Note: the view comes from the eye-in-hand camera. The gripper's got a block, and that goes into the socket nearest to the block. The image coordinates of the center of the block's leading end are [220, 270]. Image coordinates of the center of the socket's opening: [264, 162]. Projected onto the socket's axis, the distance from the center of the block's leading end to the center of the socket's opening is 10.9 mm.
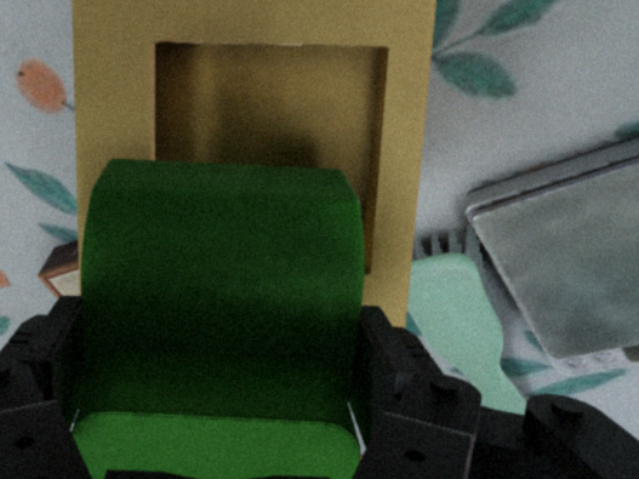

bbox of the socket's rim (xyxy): [150, 40, 389, 275]
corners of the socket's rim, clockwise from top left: [150, 40], [389, 46], [370, 275], [150, 269]
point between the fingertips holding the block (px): [218, 340]
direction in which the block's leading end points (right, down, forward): [0.02, -0.34, 0.94]
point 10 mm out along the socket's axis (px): [267, 168]
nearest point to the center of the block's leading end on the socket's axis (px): [267, 168]
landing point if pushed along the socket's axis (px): [220, 258]

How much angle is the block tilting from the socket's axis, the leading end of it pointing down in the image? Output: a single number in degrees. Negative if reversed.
-7

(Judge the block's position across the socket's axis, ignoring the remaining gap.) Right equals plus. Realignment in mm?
13 mm

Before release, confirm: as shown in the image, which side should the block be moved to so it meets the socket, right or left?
Right

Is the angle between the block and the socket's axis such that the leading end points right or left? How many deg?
0°

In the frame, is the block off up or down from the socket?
down

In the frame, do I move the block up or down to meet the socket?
up

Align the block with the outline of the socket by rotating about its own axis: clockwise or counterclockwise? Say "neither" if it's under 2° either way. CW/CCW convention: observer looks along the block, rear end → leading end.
neither
